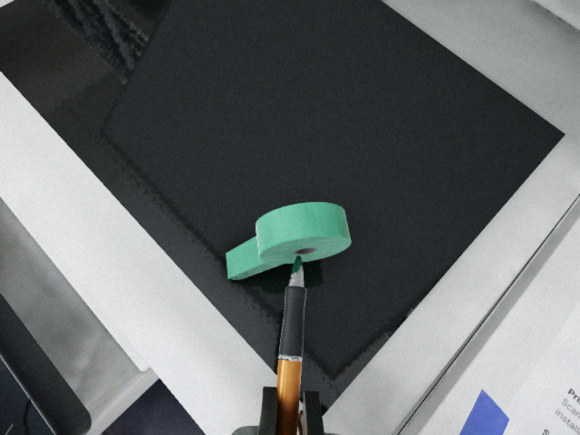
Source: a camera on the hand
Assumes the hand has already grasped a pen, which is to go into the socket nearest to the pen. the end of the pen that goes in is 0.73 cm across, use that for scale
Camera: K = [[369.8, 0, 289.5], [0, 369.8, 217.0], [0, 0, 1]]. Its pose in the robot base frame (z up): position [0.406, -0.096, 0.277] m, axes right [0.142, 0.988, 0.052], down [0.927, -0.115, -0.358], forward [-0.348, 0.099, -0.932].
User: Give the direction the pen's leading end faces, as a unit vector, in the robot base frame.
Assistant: [-0.97, 0.23, 0.00]
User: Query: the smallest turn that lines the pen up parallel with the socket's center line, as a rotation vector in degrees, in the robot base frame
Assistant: [0, 0, 13]
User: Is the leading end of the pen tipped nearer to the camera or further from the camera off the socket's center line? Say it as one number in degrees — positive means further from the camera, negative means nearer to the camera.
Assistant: 2
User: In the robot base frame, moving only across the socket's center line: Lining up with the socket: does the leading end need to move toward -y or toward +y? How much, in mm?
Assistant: +y, 4.1 mm
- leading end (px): [298, 256]
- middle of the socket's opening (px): [305, 251]
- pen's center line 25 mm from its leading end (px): [295, 300]
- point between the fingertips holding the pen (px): [289, 408]
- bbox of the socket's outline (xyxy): [295, 248, 314, 254]
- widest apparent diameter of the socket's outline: 20 px
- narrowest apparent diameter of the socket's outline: 5 px
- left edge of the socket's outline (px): [295, 252]
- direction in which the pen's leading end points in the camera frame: [0.09, -0.93, 0.36]
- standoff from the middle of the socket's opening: 2.4 mm
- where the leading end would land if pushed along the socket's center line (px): [298, 252]
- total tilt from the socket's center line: 13°
